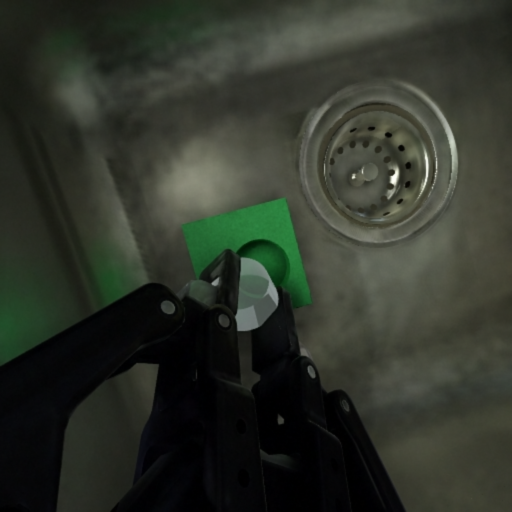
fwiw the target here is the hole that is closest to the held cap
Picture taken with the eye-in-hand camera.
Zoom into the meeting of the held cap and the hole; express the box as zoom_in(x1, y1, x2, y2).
zoom_in(170, 190, 340, 360)
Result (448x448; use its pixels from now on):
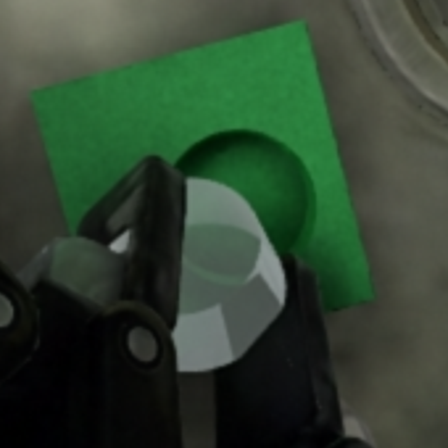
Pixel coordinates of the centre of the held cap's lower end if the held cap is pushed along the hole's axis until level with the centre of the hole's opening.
[182, 234]
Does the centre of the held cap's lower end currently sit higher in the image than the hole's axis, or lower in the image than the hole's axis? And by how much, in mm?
6 mm lower
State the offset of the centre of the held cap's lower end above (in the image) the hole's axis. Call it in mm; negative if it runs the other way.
-6
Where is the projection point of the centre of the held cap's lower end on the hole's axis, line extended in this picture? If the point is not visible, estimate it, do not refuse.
[249, 219]
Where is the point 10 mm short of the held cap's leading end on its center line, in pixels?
[193, 277]
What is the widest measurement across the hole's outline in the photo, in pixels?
157
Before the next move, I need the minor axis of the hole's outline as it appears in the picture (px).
154
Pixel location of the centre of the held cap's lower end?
[184, 249]
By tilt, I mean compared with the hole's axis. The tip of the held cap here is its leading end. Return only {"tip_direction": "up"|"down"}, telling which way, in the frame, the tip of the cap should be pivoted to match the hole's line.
{"tip_direction": "down"}
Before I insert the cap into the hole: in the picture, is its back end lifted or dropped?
Dropped
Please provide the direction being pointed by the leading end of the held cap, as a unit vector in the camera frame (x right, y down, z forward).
[-0.21, -0.41, 0.89]
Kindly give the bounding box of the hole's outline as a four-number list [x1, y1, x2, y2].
[160, 129, 317, 285]
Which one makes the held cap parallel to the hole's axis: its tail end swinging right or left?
left
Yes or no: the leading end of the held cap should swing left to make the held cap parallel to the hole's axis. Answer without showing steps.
no
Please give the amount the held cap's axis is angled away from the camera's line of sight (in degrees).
31
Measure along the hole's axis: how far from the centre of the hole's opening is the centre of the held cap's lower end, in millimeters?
Can't tell exactly from nearly end-on: about 14 to 30 mm. A side view would help.
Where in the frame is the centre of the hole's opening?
[239, 208]
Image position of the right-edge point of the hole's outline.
[317, 207]
